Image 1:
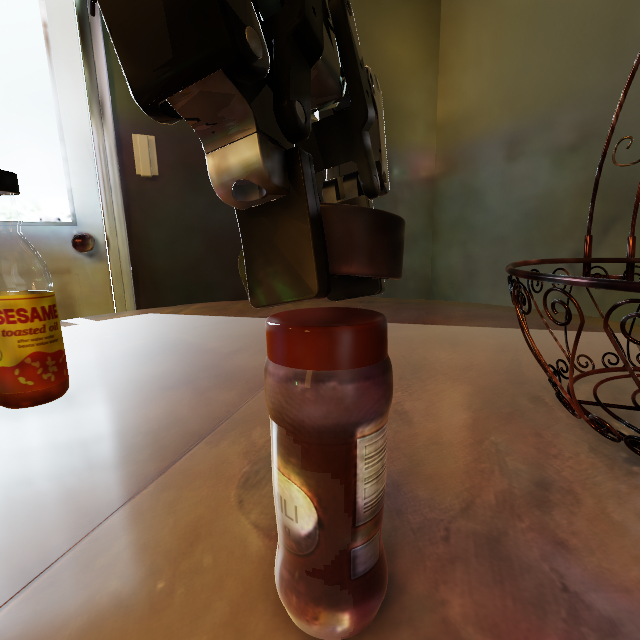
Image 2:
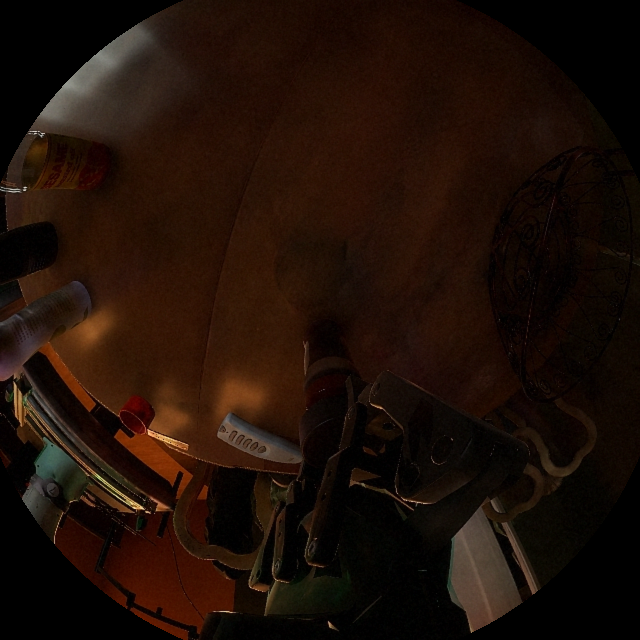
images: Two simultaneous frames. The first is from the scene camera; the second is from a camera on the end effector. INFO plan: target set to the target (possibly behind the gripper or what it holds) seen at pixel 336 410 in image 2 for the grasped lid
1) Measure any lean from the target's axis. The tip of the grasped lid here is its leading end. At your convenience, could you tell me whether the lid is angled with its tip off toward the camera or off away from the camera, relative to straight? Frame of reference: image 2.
Away
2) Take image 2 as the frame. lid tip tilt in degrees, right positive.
-5
